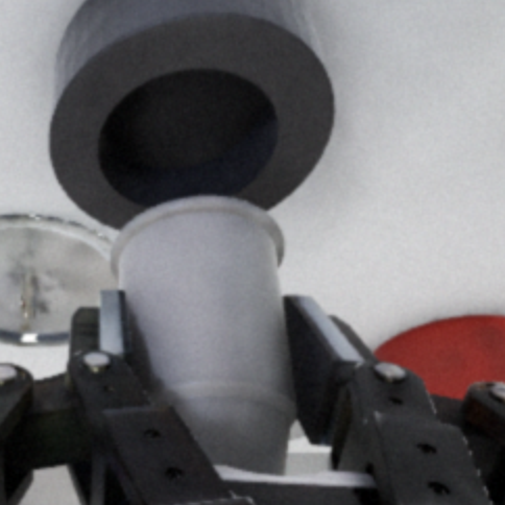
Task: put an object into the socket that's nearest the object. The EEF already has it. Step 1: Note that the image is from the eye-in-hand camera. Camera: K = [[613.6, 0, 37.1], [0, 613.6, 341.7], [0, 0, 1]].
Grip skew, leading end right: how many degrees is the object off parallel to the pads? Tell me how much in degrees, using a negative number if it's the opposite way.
0
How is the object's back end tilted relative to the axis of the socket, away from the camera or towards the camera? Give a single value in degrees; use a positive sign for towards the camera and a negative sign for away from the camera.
-1
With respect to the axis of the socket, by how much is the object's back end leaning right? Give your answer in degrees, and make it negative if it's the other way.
0
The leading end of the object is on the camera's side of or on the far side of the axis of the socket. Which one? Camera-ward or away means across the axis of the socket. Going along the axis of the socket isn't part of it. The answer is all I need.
far side
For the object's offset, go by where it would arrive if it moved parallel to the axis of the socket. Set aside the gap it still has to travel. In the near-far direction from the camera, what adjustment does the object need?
Move it nearer the camera.
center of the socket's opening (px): [185, 148]
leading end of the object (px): [194, 252]
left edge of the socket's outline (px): [98, 162]
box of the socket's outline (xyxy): [97, 69, 278, 210]
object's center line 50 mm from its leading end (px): [207, 416]
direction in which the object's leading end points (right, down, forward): [0.07, -0.85, 0.52]
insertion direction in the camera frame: [0.06, -0.85, 0.53]
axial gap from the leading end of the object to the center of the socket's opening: 27.8 mm
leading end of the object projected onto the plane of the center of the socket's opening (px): [187, 181]
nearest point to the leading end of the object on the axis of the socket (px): [192, 220]
